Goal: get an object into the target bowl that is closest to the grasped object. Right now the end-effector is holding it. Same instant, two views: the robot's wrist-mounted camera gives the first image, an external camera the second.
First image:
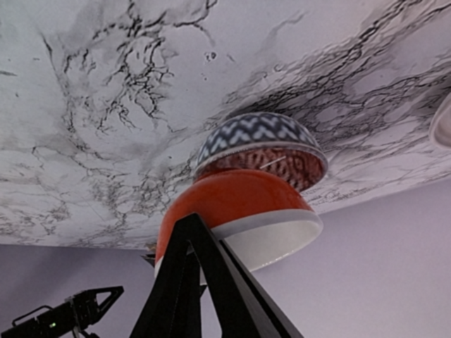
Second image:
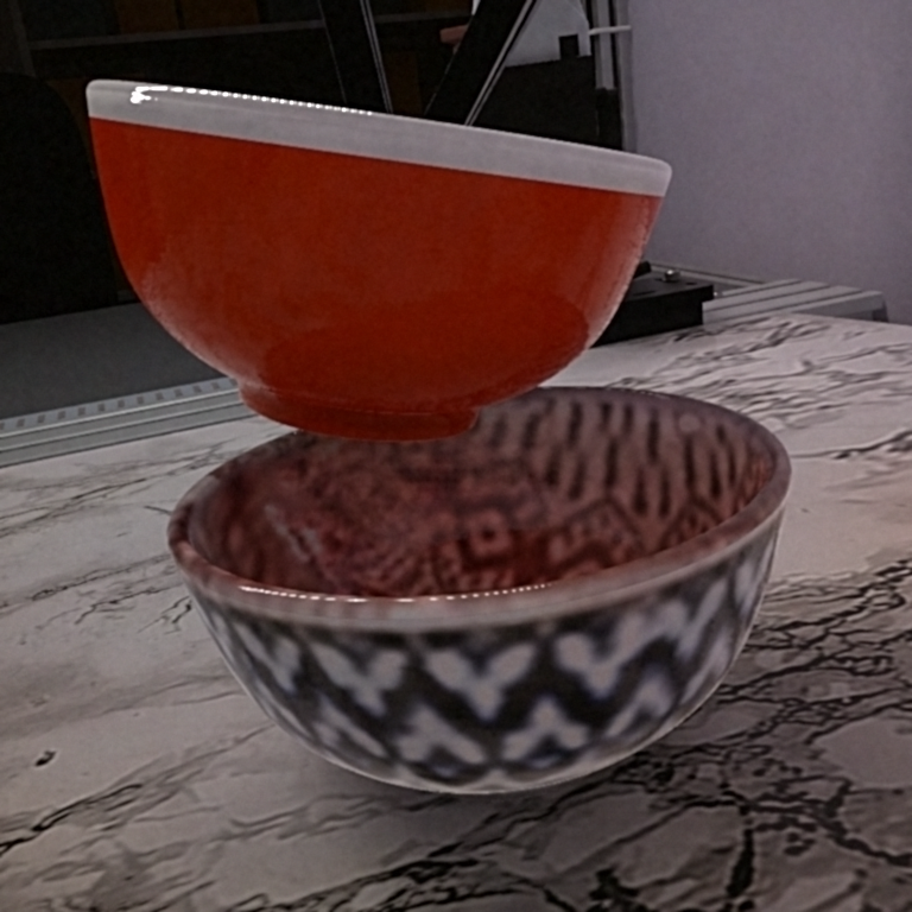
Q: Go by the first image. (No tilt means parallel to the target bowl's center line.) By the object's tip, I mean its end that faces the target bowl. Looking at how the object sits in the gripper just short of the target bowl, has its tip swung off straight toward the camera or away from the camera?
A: Its tip has swung 7° away from the camera.
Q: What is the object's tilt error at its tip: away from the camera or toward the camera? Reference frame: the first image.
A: The tip is off by 7° away from the camera.
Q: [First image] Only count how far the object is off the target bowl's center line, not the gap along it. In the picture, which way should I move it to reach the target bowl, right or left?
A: right
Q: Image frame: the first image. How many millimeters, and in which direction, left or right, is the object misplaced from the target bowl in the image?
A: 34 mm, left
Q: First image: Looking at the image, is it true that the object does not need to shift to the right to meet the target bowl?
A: No
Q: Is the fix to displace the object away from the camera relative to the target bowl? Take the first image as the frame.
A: Yes
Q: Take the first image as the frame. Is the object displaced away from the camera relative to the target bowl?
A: No
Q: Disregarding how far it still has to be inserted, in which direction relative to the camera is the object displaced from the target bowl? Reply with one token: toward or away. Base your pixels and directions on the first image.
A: toward
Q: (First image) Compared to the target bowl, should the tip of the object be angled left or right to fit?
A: Right.
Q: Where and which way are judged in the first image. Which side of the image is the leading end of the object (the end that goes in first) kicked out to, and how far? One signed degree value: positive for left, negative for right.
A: 13°
